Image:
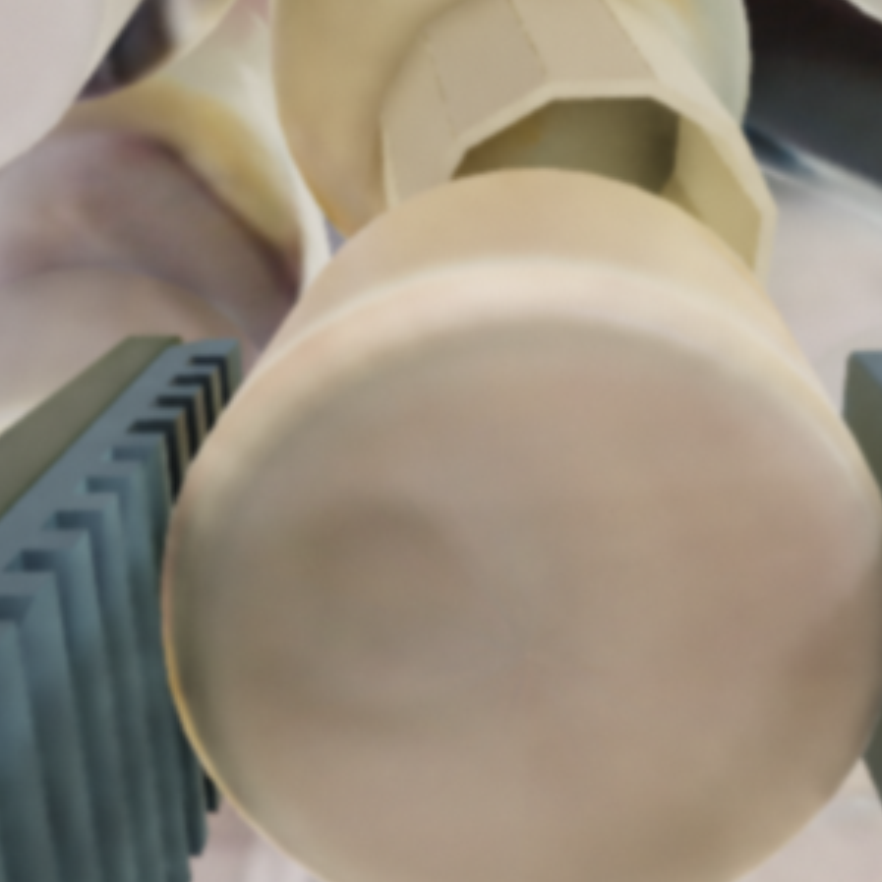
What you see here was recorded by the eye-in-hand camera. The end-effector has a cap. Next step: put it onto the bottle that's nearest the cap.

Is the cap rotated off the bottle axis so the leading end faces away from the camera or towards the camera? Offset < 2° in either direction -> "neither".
Away
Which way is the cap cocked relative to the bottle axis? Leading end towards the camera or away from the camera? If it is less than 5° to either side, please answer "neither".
Away
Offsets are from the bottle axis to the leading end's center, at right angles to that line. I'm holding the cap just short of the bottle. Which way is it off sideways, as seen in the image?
Left.
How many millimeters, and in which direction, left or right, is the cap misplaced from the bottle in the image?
9 mm, left
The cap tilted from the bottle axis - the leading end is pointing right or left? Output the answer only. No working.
Right
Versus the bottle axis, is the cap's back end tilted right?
No
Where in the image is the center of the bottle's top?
[591, 265]
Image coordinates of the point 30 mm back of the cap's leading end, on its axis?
[540, 632]
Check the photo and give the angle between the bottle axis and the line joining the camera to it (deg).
30°
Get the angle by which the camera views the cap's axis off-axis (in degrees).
20°
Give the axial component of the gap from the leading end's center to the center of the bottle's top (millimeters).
22 mm
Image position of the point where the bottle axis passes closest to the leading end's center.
[650, 405]
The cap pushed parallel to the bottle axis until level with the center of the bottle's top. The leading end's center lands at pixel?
[495, 293]
